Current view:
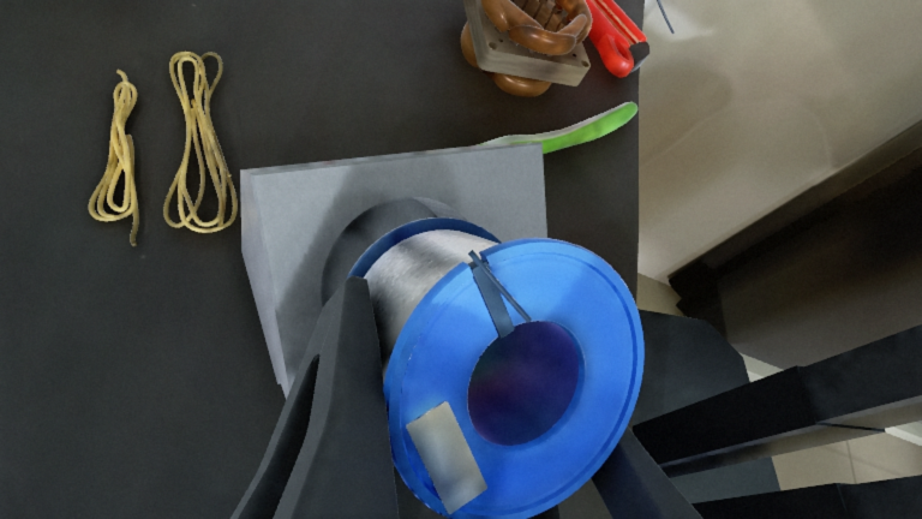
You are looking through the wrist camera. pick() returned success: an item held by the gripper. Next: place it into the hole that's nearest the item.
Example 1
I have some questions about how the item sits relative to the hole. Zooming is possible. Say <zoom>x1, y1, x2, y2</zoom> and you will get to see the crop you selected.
<zoom>230, 80, 600, 450</zoom>
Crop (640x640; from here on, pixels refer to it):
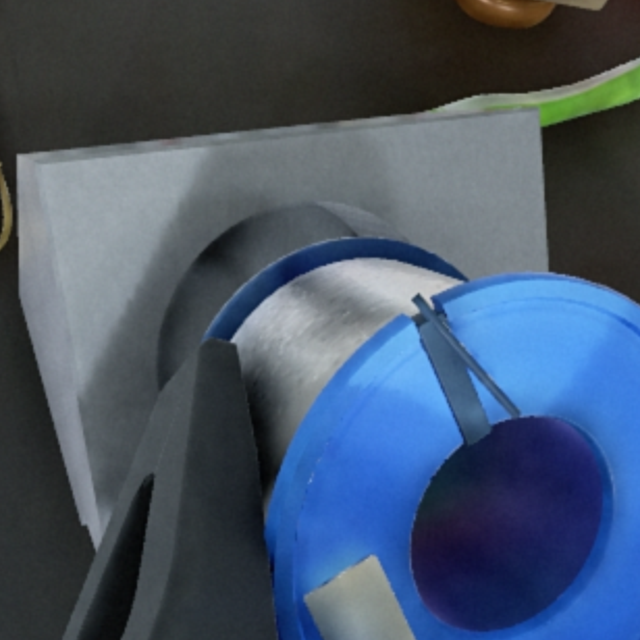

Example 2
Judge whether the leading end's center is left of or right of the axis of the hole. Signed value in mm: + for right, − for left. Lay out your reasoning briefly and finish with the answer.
Leading end at (354, 409), hole at (312, 355)
Gap along the axis ≈ 24.0 mm
Pushed straight in, it lands at (296, 369)
Its miss has a component of 16.3 px left
Scale that way ≈ 5.98 px/mm
Offset = 16.3 / 5.98 = 2.7 mm
Final answer: -2.7

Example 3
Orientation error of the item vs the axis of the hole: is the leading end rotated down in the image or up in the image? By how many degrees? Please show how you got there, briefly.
Leading end at (354, 409)
30 mm back along its center line: (461, 488)
If it were straight, that would be at (463, 484)
The difference has a component of 3.3 px down in the image
At about 8.92 px/mm, that's 3.3 / 8.92 = 0.4 mm
Its rear end leans asin(0.4 / 30) = 1° that way, so its leading end points up in the image
Final answer: 1 degree up

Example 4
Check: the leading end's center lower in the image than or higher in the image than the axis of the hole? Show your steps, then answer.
Leading end at (354, 409), hole at (312, 355)
Gap along the axis ≈ 24.0 mm
Pushed straight in, it lands at (296, 369)
Its miss has a component of 12.0 px down in the image
Scale that way ≈ 6.1 px/mm
Offset = 12.0 / 6.1 = 2.0 mm
Final answer: lower

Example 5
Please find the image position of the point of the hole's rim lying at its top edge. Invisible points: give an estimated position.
(310, 201)

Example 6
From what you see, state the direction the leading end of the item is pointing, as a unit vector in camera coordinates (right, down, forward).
[-0.42, -0.18, 0.89]

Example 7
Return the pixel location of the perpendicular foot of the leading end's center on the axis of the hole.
(373, 393)
